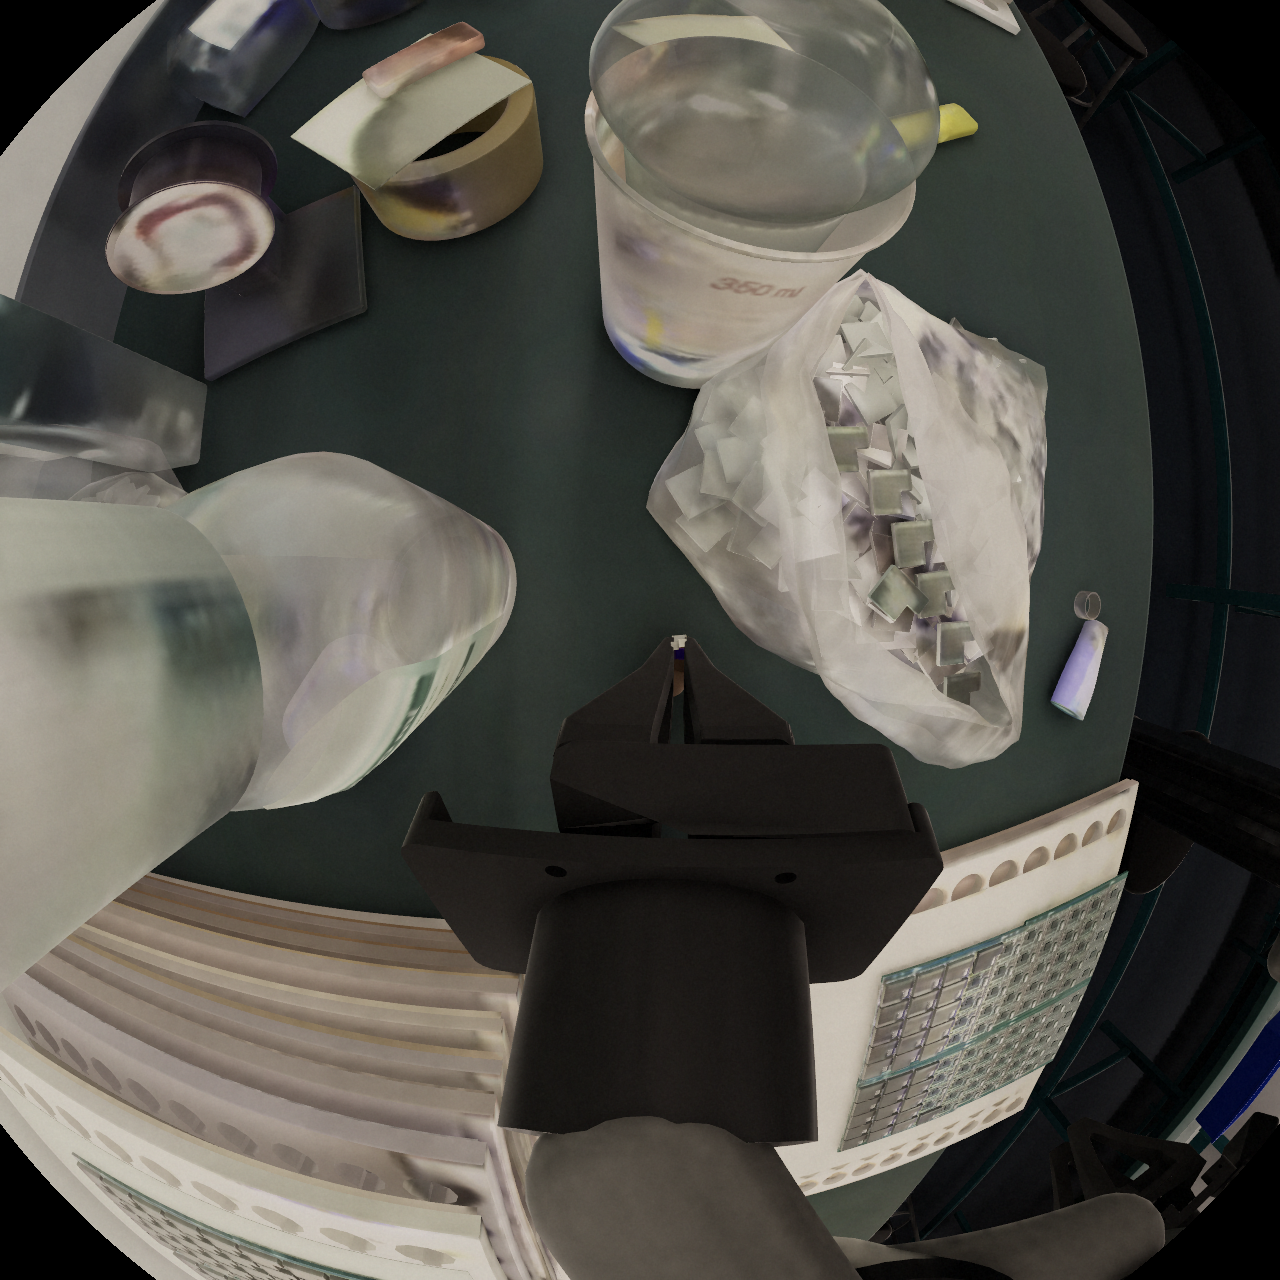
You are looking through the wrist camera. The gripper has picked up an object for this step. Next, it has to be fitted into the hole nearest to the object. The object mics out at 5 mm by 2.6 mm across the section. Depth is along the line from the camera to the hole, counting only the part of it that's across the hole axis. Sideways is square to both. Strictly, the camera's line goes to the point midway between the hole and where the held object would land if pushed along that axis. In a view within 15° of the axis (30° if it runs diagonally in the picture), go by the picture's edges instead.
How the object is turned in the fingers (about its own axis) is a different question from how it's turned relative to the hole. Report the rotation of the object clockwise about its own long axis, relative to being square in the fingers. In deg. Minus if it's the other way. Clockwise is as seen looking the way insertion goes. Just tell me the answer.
-6
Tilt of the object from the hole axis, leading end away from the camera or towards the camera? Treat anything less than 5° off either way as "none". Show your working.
Leading end at [679, 638]
20 mm back along its center line: [678, 645]
If it were straight, that would be at [690, 616]
The difference has a component of 27.5 px towards the camera
At about 2.94 px/mm, that's 27.5 / 2.94 = 9.4 mm
Its back end leans asin(9.4 / 20) = 28° that way, so its leading end points away from the camera
So: Away
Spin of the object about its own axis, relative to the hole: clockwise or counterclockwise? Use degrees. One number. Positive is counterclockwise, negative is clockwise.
7
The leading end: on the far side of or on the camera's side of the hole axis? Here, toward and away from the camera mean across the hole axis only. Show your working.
Leading end at [679, 638], hole at [684, 654]
Gap along the axis ≈ 7.2 mm
Pushed straight in, it lands at [676, 645]
Its miss has a component of 3.6 px away from the camera
Scale that way ≈ 2.6 px/mm
Offset = 3.6 / 2.6 = 1.4 mm
So: Far side
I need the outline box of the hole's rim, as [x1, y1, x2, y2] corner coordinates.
[675, 649, 692, 659]
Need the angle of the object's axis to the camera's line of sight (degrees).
6°
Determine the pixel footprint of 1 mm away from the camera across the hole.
2.6
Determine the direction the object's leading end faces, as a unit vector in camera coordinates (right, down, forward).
[0.08, -0.10, 0.99]
